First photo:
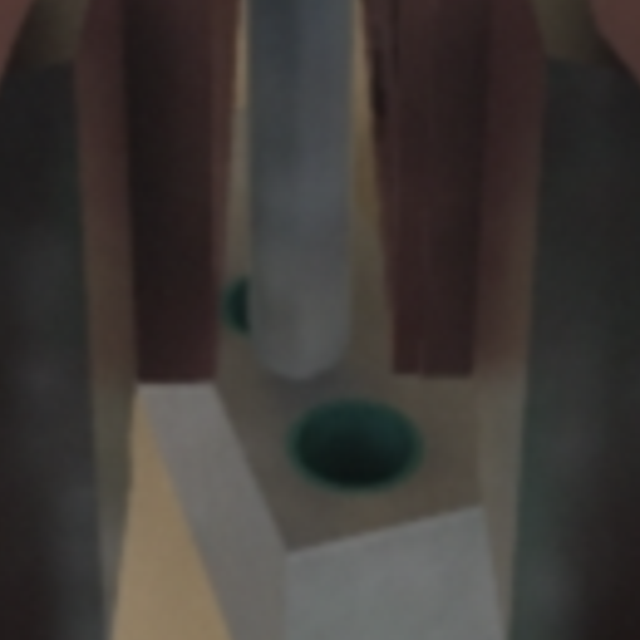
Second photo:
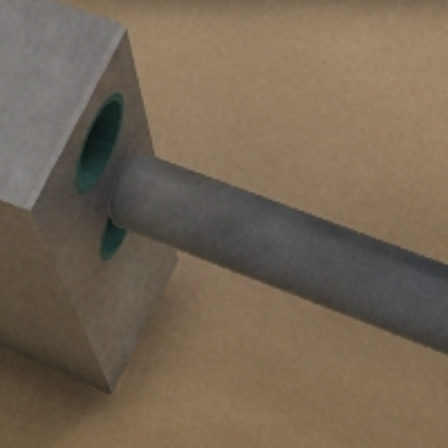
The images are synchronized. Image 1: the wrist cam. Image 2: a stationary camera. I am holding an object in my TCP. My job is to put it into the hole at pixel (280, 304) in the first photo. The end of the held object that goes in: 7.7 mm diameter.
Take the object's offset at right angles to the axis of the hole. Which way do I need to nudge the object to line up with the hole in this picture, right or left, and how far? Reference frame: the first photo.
Left, 2 mm
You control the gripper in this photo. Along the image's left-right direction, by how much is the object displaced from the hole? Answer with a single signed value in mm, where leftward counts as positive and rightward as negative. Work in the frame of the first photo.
-2 mm
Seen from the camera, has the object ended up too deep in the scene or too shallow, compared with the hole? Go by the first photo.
Too shallow
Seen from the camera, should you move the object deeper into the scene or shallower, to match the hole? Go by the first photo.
Deeper
